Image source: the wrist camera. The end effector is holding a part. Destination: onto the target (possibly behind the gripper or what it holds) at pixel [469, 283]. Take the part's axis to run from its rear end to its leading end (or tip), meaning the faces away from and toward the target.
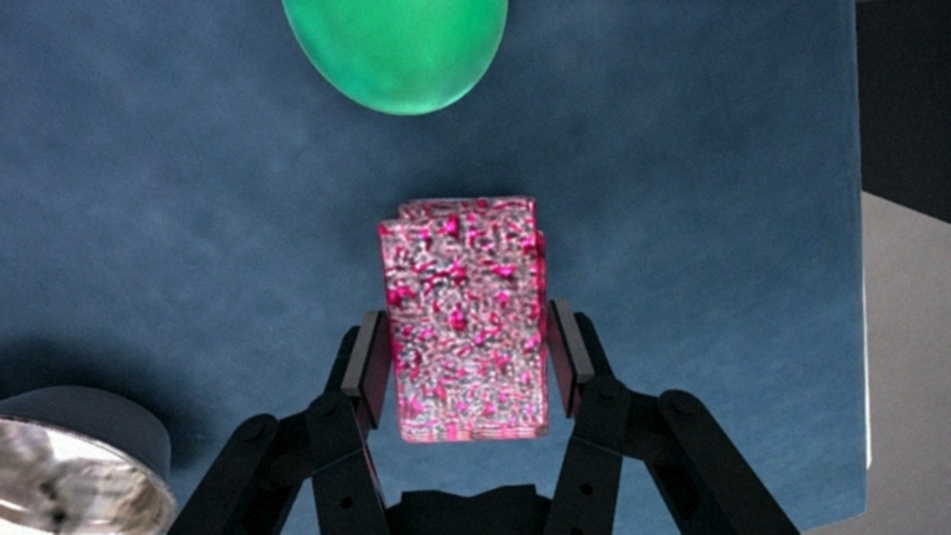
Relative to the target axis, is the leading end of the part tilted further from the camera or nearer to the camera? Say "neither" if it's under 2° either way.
further
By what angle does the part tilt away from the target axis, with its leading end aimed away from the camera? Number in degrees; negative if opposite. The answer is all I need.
22.2
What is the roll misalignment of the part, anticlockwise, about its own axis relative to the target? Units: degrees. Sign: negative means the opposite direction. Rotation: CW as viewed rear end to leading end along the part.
-1.2
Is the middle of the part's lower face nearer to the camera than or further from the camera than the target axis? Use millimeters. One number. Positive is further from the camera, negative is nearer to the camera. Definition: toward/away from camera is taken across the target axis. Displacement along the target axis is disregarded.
-0.9
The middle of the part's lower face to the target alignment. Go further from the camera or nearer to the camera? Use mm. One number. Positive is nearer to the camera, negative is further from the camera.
-0.9
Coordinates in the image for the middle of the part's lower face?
[472, 340]
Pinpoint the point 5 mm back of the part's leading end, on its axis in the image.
[472, 344]
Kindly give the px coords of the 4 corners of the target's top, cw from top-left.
[395, 204], [529, 194], [527, 345], [422, 353]
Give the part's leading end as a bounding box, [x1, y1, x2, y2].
[389, 227, 548, 442]
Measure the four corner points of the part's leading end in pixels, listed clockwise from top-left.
[389, 235], [544, 227], [548, 435], [407, 442]
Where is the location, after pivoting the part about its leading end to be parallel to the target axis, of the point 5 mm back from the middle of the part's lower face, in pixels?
[473, 349]
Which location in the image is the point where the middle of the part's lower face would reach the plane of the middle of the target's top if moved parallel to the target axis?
[469, 282]
